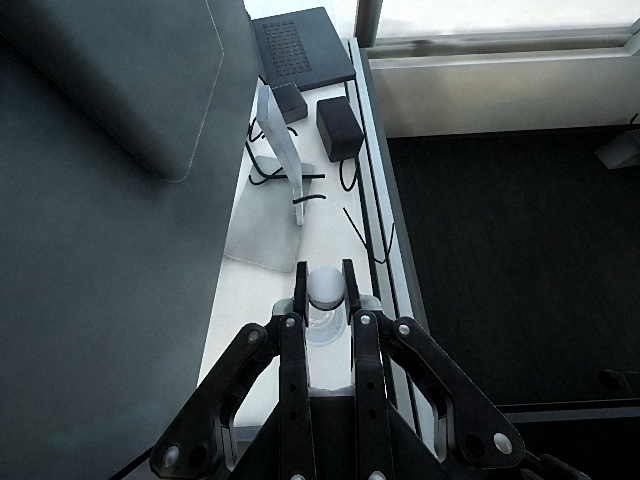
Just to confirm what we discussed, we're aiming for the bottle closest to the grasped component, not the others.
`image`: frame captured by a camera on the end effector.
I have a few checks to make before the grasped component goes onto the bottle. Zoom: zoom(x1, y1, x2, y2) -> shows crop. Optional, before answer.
zoom(280, 250, 380, 350)
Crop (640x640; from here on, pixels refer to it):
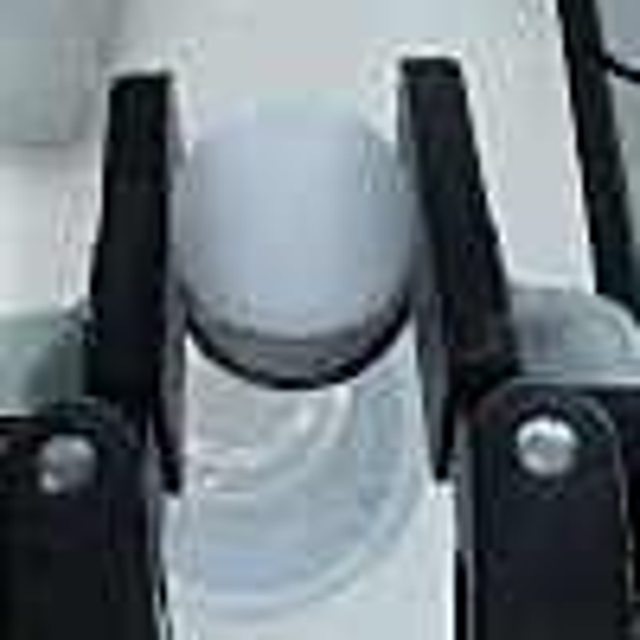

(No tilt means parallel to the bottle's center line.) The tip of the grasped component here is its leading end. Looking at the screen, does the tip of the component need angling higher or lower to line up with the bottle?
Higher

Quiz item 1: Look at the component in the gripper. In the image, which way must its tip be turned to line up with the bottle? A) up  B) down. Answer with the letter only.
A

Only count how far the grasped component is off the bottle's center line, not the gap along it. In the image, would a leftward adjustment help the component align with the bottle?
Yes

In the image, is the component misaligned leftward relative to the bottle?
No

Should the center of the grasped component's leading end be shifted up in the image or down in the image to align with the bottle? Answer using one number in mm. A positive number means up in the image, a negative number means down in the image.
-9
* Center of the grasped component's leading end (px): [293, 264]
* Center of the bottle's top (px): [234, 373]
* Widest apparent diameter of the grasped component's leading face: 251 px
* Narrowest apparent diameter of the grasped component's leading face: 244 px
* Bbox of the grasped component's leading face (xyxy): [168, 147, 419, 393]
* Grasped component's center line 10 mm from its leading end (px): [293, 234]
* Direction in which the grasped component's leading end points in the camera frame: [0.03, 0.51, 0.86]
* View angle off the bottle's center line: 5°

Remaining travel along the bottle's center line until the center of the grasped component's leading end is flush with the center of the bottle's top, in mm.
Hard to tell from nearly end-on: about 7 to 26 mm. A look from the side would help.
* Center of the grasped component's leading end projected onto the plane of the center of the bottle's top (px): [289, 294]
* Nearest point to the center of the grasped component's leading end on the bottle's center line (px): [231, 354]
